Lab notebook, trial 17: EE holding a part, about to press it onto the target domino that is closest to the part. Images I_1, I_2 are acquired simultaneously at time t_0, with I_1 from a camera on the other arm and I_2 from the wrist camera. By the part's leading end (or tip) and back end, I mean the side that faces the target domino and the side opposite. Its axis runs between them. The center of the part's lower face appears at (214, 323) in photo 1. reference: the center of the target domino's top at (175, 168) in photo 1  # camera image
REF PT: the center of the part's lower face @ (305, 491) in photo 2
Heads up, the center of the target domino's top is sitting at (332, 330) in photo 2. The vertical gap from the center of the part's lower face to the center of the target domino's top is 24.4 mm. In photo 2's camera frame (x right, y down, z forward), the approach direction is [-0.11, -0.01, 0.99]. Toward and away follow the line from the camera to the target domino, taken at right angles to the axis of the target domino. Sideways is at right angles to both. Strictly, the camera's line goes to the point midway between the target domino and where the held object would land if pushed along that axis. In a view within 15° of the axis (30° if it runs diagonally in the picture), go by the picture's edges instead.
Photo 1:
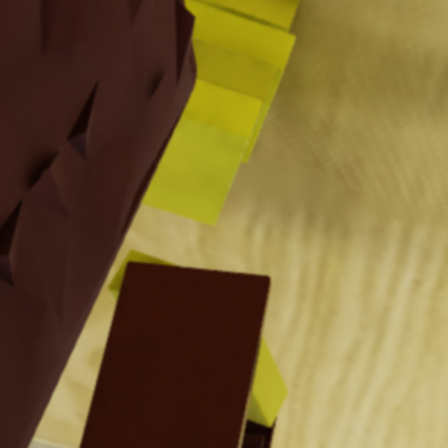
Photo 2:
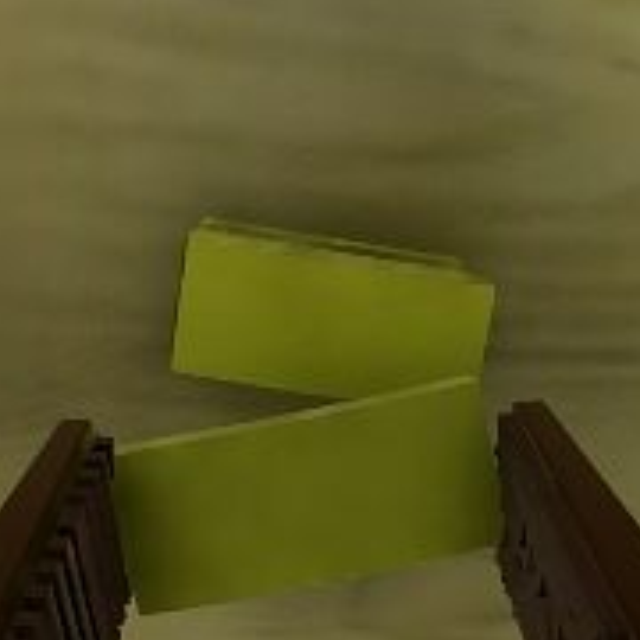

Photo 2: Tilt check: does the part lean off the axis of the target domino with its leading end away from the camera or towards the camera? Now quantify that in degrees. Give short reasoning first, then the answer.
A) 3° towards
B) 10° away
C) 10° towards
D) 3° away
If it were straight, the part would be seen about 23° from end-on
It's seen about 13° from end-on
Its back end leans 23 - 13 = 10° towards the camera, so its leading end points away from the camera
=> B
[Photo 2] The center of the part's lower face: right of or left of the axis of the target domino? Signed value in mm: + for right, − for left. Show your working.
Leading end at (305, 491), target domino at (332, 330)
Gap along the axis ≈ 24.4 mm
Pushed straight on, it lands at (308, 429)
Its miss has a component of 21.3 px left
Scale that way ≈ 6.85 px/mm
Offset = 21.3 / 6.85 = 3.1 mm
=> -3.1
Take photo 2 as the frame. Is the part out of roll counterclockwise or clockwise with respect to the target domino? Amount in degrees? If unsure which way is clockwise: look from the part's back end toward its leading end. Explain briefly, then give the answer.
Across its leading end, its midline runs from (129, 523) to (484, 451)
Matched to the target domino, that would run from (124, 459) to (486, 514)
So it's rolled about 21° counterclockwise
=> Counterclockwise, 21°
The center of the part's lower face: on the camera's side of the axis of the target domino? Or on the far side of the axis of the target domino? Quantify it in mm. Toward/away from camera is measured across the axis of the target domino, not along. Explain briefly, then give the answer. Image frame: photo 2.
Photo 2: leading end at (305, 491), target domino at (332, 330)
Photo 1: leading end at (214, 323), target domino at (175, 168)
Let g be the gap along the axis, d the offset away from photo 2's camera, and s the offset to the right in photo 2
s ≈ -3.1 mm
In photo 2 it looks 20.0 mm out along the axis: 0.22 g + 0.97 d + 0.05 s = 20.0
In photo 1 it looks 23.0 mm out along the axis: 0.93 g - 0.06 d - 0.36 s = 23.0
Solving: g = 24.5 mm, d = 15.2 mm
=> Far side, 15.2 mm
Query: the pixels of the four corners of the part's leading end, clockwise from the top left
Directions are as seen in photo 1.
(130, 247), (240, 286), (289, 391), (192, 355)
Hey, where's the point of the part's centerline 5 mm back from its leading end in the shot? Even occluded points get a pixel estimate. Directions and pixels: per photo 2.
(304, 501)
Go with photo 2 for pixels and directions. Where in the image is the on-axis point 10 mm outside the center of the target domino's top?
(332, 346)
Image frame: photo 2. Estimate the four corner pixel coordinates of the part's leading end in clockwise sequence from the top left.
(109, 446), (467, 374), (500, 525), (149, 597)
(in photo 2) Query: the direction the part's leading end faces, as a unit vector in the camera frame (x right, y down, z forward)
[-0.11, 0.15, 0.98]
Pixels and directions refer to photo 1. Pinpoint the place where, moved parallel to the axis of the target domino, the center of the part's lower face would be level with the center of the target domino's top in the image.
(259, 197)
